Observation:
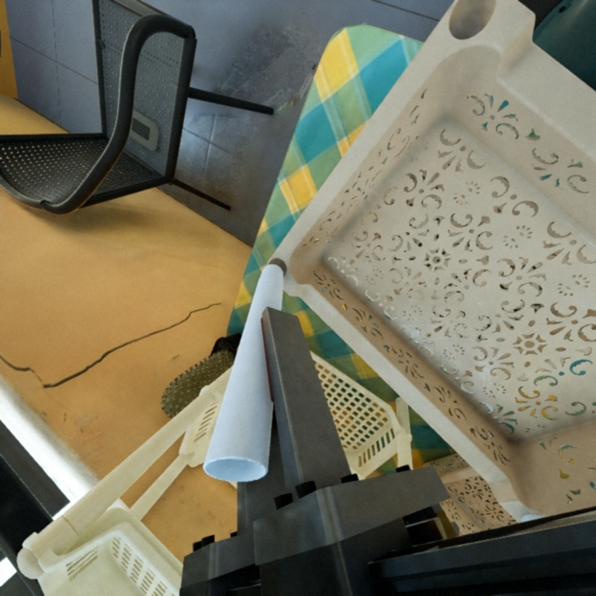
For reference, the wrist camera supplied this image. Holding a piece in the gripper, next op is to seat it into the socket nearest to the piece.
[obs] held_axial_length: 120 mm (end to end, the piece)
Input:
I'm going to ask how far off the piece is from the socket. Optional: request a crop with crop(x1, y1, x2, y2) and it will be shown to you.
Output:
crop(210, 210, 320, 320)
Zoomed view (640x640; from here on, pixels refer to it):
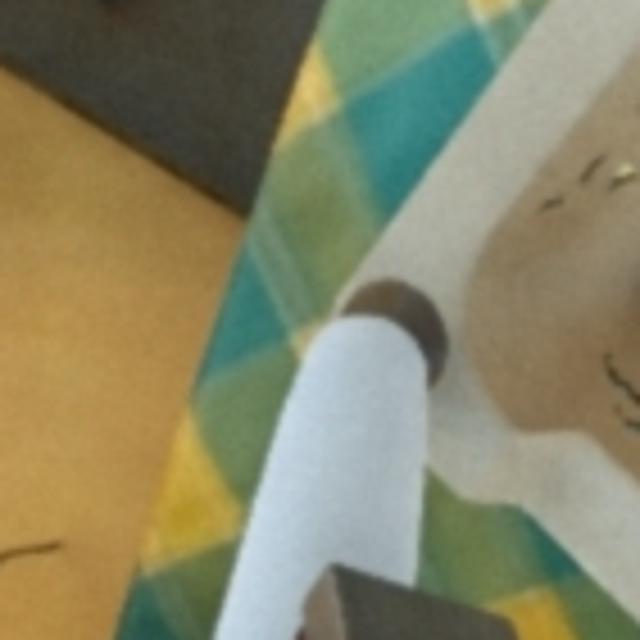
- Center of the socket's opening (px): x=393, y=340
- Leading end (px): x=365, y=369
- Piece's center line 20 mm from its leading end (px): x=350, y=451
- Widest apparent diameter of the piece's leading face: 121 px
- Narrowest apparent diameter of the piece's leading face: 106 px
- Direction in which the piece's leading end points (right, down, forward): [-0.01, -0.56, 0.83]
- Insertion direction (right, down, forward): [0.39, -0.29, 0.87]
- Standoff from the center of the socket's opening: 7.7 mm
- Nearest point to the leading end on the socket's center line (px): x=364, y=351
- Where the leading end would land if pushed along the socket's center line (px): x=394, y=357
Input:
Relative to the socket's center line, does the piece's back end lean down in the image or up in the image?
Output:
Down
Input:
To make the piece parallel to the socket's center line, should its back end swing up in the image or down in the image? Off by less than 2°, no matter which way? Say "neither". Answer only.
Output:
Up
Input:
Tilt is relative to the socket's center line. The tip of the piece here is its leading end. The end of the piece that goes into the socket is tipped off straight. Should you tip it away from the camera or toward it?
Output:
toward
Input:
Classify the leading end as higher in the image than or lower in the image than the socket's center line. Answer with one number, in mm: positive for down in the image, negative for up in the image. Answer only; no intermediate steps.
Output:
2.1
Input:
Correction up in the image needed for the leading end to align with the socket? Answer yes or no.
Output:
Yes
